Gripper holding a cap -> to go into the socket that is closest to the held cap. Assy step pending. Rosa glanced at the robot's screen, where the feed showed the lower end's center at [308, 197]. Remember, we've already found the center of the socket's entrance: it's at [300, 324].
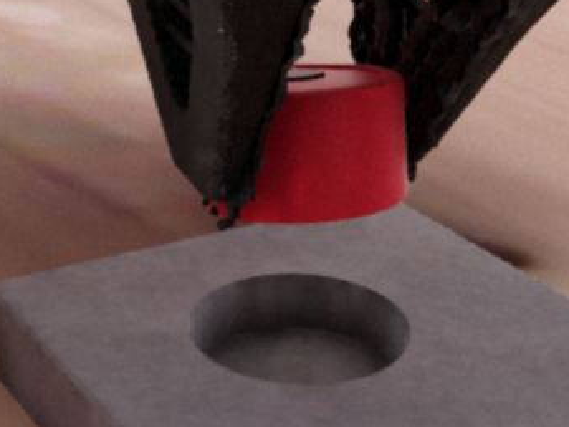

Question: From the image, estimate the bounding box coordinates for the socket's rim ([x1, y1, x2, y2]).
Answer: [187, 273, 411, 384]

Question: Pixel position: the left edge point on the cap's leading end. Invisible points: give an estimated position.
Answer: [207, 202]

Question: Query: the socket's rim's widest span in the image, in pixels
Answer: 223

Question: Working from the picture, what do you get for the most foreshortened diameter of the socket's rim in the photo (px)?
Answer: 110

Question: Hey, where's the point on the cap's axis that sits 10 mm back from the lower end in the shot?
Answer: [303, 135]

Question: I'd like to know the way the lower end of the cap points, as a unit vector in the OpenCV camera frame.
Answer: [0.03, 0.92, 0.39]

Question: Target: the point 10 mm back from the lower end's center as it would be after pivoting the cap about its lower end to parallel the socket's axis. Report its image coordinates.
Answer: [311, 137]

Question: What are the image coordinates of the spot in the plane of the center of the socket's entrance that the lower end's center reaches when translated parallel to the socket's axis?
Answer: [301, 322]

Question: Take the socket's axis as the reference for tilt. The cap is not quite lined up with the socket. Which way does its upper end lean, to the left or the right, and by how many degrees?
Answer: To the left, 7°

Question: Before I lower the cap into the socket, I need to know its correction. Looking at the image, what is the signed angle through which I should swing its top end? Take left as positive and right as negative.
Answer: -7°

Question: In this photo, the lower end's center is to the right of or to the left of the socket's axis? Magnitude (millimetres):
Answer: 0.2 mm right

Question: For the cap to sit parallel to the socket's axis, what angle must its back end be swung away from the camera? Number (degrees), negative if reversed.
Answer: -8
